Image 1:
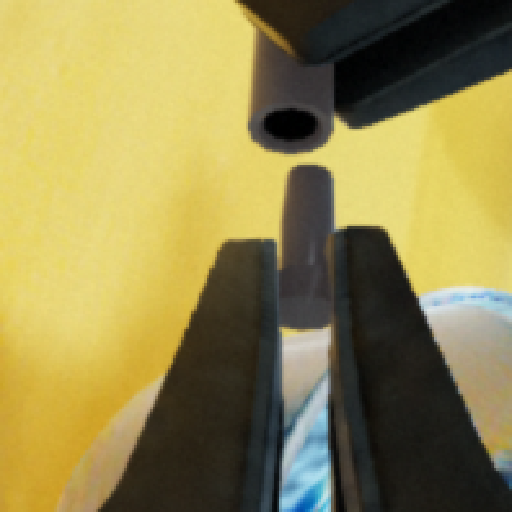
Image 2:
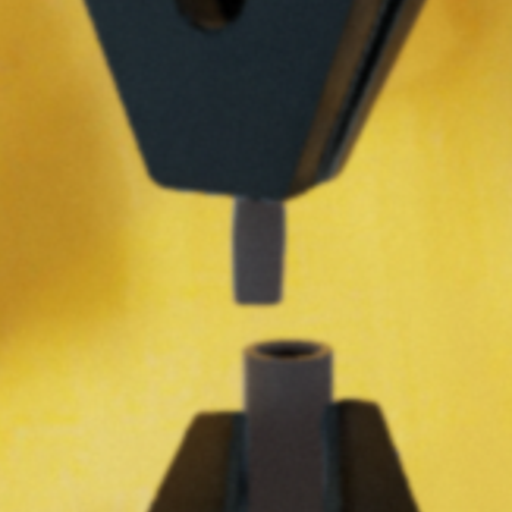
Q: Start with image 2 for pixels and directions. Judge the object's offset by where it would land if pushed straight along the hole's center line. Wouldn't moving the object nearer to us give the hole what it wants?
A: No
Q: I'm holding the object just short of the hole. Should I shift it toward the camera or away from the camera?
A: I should shift it away from the camera.
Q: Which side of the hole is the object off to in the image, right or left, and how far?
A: Left, 2.9 mm
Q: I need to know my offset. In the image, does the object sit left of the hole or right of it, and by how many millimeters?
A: Left of it, 2.9 mm
